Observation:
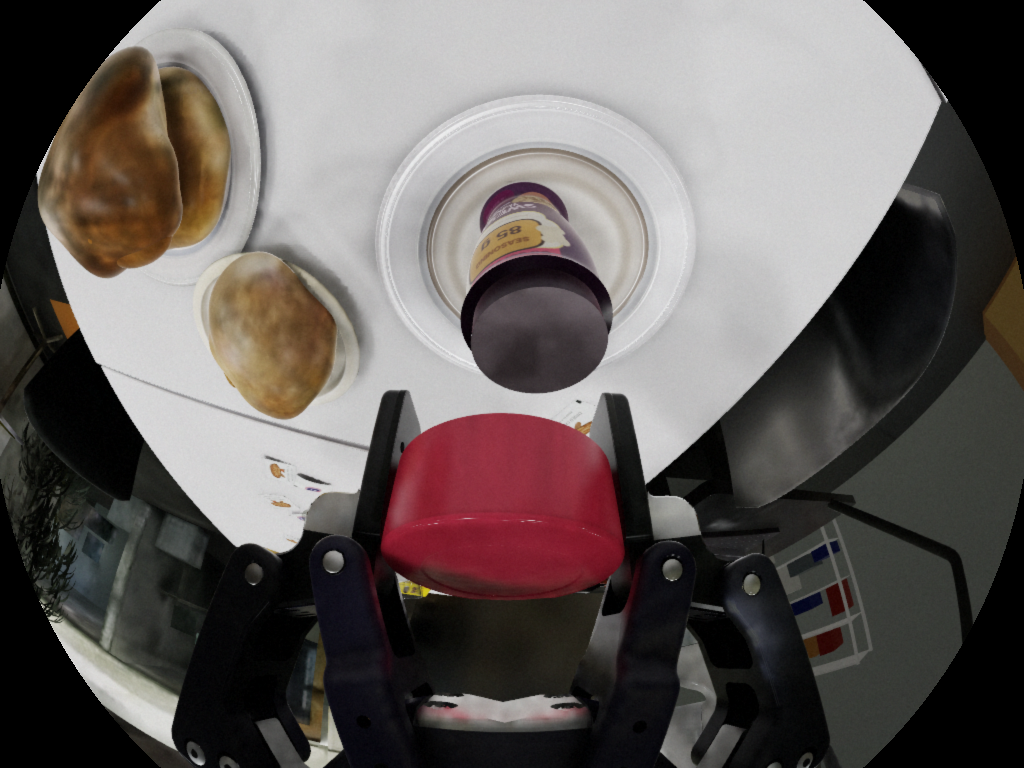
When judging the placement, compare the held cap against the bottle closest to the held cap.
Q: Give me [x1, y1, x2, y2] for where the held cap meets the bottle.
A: [260, 150, 790, 680]
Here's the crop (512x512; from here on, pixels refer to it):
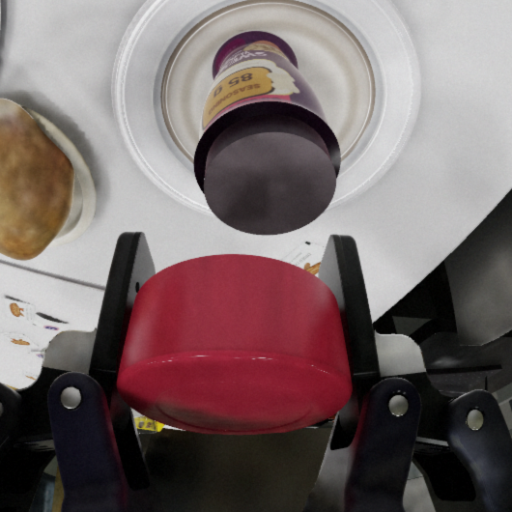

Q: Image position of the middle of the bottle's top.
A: x=270, y=190

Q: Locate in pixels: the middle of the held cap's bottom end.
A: x=235, y=324

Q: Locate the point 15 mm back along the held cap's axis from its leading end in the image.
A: x=234, y=381

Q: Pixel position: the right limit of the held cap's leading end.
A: x=337, y=319

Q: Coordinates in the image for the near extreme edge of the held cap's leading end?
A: x=225, y=252

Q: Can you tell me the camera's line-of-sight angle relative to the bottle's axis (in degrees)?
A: 40

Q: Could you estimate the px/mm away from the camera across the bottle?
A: 2.4

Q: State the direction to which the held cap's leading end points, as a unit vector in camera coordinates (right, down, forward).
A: [0.01, -0.65, 0.76]

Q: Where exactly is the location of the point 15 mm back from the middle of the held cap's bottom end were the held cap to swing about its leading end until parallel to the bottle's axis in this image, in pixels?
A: x=236, y=383

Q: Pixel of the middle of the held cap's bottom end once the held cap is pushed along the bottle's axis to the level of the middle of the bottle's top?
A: x=235, y=202

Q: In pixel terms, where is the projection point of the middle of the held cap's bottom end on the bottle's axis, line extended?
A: x=284, y=313

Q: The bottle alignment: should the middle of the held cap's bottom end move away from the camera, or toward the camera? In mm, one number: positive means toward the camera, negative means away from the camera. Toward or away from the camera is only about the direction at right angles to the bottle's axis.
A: 5

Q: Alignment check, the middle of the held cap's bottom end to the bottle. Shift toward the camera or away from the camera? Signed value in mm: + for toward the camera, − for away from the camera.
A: 5

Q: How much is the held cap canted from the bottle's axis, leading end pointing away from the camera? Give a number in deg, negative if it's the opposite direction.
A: 5
